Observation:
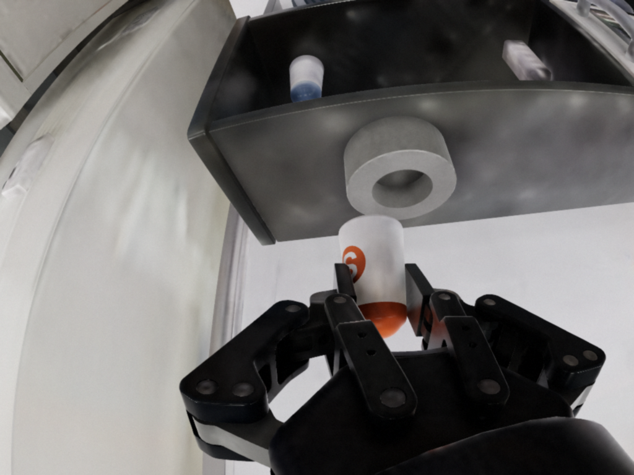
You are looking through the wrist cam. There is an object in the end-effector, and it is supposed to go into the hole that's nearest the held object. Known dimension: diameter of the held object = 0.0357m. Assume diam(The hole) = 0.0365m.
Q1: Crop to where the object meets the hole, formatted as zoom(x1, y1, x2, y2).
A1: zoom(230, 120, 500, 390)
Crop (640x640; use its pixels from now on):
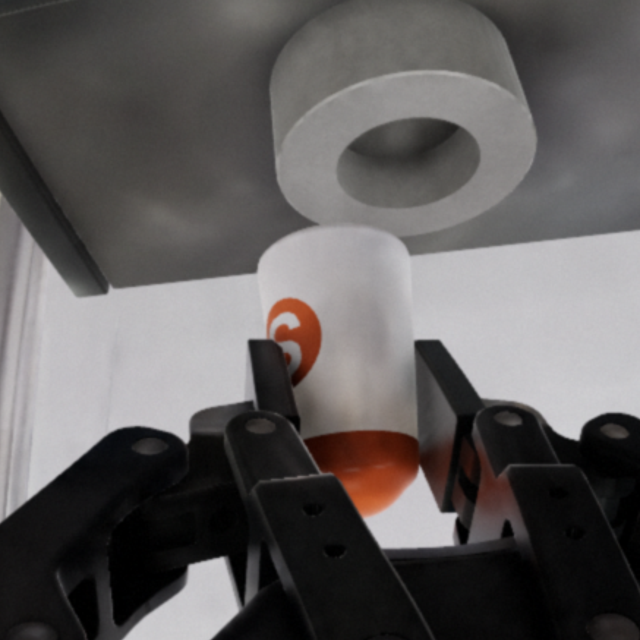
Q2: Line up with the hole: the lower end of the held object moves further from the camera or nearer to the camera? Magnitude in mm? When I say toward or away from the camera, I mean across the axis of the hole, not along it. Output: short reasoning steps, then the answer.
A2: Leading end at (333, 260), hole at (408, 166)
Gap along the axis ≈ 23.6 mm
Pushed straight in, it lands at (324, 180)
Its miss has a component of 1.6 px further from the camera
Scale that way ≈ 2.41 px/mm
Offset = 1.6 / 2.41 = 0.7 mm
Final answer: nearer, 0.7 mm
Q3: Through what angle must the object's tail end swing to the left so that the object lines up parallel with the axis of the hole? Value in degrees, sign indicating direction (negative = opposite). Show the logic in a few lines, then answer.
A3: Leading end at (333, 260)
50 mm back along its center line: (351, 470)
If it were straight, that would be at (351, 469)
The difference has a component of 0.6 px to the left
At about 4.82 px/mm, that's 0.6 / 4.82 = 0.1 mm
Its tail end leans asin(0.1 / 50) = 0° that way
Final answer: 0
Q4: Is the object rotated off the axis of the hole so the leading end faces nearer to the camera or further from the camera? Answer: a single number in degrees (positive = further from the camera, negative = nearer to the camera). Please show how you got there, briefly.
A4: If it were straight, the object would be seen about 59° from end-on
It's seen about 60° from end-on
Its tail end leans 60 - 59 = 1° further from the camera, so its leading end points nearer to the camera
Final answer: -1
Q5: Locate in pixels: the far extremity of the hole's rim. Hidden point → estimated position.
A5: (411, 207)
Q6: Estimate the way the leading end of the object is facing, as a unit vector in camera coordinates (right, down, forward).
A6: [-0.01, -0.88, 0.48]
